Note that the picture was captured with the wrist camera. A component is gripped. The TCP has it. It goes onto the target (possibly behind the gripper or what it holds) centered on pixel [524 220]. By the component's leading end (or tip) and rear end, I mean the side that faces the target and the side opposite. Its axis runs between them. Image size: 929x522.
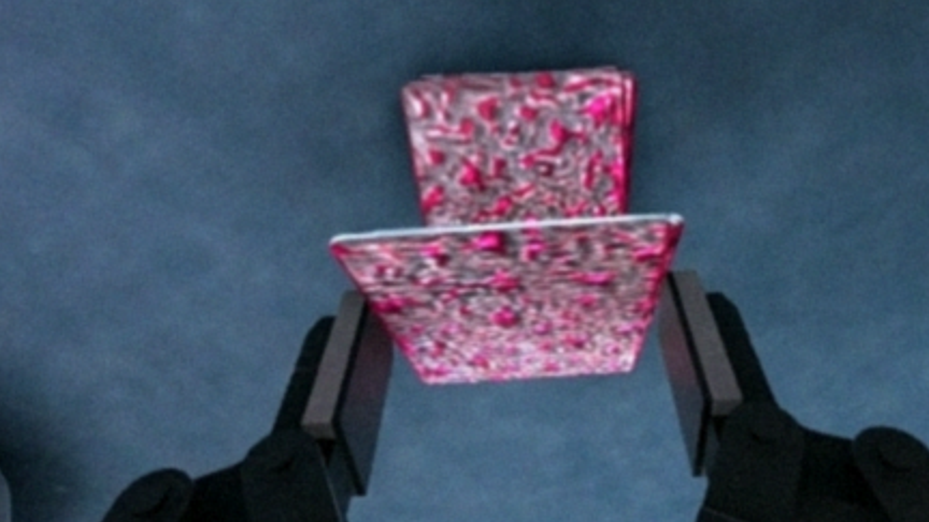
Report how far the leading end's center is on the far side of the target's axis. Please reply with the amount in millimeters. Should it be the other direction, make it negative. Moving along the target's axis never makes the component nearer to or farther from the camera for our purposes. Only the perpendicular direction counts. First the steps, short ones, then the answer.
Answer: Leading end at (529, 311), target at (524, 220)
Gap along the axis ≈ 42.6 mm
Pushed straight on, it lands at (524, 218)
Its miss has a component of 2.6 px to the near side
Scale that way ≈ 2.88 px/mm
Offset = 2.6 / 2.88 = 0.9 mm
Answer: -0.9

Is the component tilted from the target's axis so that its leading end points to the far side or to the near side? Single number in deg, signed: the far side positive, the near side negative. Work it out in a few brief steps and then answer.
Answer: Leading end at (529, 311)
10 mm back along its center line: (531, 352)
If it were straight, that would be at (530, 340)
The difference has a component of 15.4 px to the far side
At about 3.26 px/mm, that's 15.4 / 3.26 = 4.7 mm
Its rear end leans asin(4.7 / 10) = 28° that way, so its leading end points to the near side
Answer: -28

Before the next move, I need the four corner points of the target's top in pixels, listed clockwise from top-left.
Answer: (397, 82), (626, 65), (623, 328), (444, 341)
